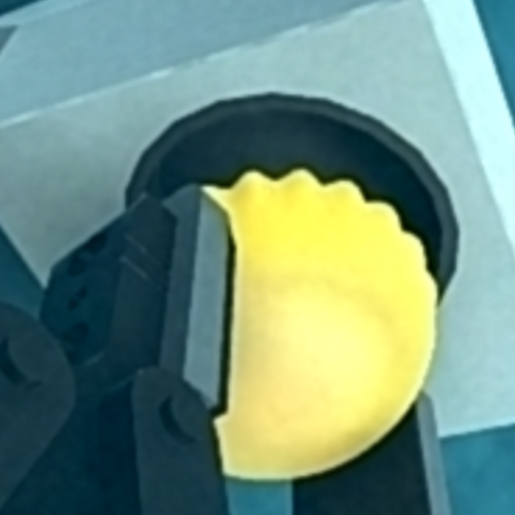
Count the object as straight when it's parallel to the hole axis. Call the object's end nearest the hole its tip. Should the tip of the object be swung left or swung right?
It should be swung right.
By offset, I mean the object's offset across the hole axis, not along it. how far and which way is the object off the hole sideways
1.0 mm left
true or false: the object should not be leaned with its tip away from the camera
true
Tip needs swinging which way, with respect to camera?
Toward the camera.
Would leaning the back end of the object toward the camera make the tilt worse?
Yes
